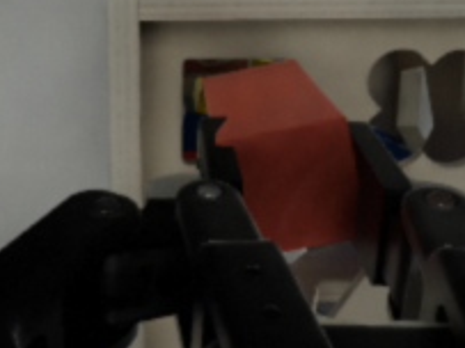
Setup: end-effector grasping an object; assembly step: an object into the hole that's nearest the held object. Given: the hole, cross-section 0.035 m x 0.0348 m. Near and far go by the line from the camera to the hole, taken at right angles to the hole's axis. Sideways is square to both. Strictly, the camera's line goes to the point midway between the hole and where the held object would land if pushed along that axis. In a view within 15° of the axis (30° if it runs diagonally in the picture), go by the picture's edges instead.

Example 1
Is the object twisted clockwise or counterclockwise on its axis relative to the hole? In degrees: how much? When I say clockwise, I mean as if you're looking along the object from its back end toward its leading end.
counterclockwise, 13.1 degrees
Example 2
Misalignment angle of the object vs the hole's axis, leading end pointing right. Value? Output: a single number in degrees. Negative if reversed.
+0.9
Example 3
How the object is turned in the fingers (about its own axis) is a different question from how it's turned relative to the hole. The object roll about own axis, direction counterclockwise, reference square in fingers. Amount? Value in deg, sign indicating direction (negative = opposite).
+14.5
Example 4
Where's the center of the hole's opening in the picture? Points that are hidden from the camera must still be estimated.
(236, 112)
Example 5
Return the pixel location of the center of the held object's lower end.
(257, 112)
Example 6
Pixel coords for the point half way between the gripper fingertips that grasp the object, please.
(278, 153)
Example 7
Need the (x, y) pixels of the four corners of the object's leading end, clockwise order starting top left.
(200, 77), (295, 56), (312, 146), (220, 166)
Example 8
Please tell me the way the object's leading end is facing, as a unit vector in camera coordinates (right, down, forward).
[0.04, -0.24, 0.97]
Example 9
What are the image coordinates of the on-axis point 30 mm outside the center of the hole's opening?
(248, 143)
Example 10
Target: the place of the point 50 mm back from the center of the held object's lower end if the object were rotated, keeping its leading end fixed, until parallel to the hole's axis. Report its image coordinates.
(287, 173)
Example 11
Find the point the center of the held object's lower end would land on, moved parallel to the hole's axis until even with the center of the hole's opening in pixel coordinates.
(253, 104)
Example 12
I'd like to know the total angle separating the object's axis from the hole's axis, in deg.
0.9 degrees
